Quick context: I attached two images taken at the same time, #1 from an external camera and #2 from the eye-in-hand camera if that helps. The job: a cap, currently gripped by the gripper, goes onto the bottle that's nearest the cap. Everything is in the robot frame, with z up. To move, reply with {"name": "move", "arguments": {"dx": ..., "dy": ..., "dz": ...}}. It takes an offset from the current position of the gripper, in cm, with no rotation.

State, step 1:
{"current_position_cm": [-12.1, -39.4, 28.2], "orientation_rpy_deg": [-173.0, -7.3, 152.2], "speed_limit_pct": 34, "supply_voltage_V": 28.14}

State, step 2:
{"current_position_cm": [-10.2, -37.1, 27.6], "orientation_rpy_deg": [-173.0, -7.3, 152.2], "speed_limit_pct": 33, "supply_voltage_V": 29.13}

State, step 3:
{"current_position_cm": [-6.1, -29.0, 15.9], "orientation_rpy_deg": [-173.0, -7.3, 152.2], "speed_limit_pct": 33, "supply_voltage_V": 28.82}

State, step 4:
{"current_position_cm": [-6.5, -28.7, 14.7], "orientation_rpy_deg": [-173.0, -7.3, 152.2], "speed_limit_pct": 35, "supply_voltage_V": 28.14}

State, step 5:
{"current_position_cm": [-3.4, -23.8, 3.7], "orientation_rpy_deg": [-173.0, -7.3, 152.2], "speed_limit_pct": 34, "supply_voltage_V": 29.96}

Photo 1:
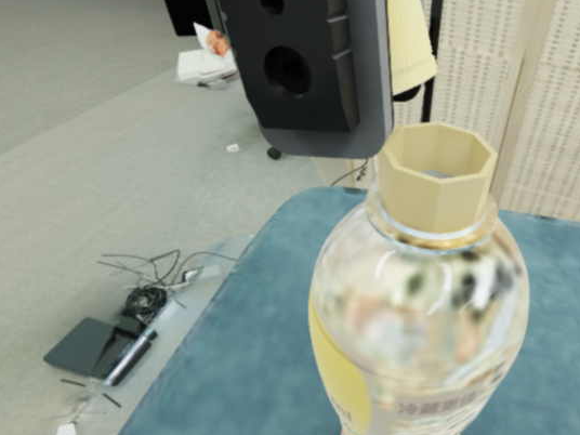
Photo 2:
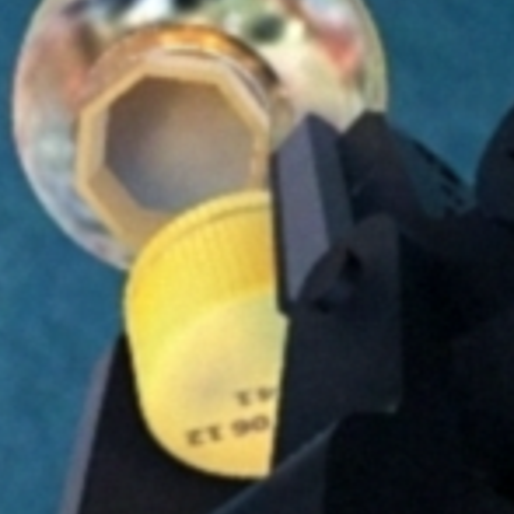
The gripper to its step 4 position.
{"name": "move", "arguments": {"dx": -3.1, "dy": -4.9, "dz": 11.0}}

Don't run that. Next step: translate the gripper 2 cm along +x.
{"name": "move", "arguments": {"dx": 2.0, "dy": 0.0, "dz": 0.0}}
